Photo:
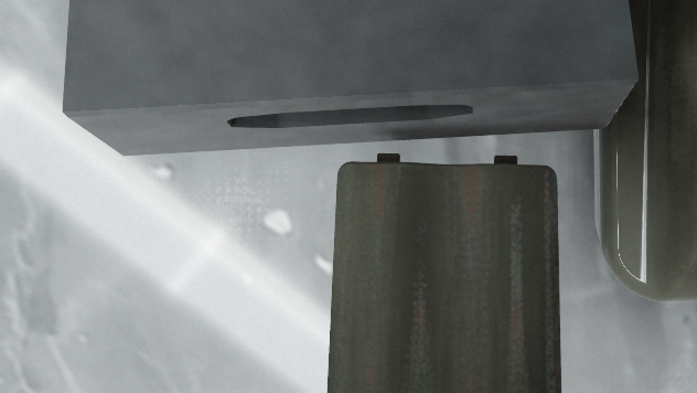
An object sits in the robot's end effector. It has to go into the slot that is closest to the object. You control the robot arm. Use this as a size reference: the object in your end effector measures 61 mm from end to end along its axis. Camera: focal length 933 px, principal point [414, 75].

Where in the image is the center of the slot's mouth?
[350, 116]
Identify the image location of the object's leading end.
[447, 153]
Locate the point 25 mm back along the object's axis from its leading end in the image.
[444, 386]
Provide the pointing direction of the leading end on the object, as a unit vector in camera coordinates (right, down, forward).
[0.02, -0.96, 0.28]
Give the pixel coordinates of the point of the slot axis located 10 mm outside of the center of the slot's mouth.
[353, 204]
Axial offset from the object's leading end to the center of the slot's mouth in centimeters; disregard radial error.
0.5 cm
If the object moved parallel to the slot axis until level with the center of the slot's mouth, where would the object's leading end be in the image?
[444, 114]
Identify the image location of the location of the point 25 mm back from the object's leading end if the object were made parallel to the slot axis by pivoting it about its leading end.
[462, 386]
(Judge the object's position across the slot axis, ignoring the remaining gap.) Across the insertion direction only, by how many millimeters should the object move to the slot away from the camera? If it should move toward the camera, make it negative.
-1 mm
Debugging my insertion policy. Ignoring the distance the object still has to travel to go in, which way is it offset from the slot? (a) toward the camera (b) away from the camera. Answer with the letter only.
b
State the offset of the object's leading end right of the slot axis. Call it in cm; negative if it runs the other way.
+1.1
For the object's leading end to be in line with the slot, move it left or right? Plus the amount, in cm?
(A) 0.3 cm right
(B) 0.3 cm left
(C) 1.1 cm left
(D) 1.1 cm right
C
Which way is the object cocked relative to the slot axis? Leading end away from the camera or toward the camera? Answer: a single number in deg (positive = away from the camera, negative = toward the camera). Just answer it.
-1
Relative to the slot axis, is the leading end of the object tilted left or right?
Right
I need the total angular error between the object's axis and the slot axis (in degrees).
5°
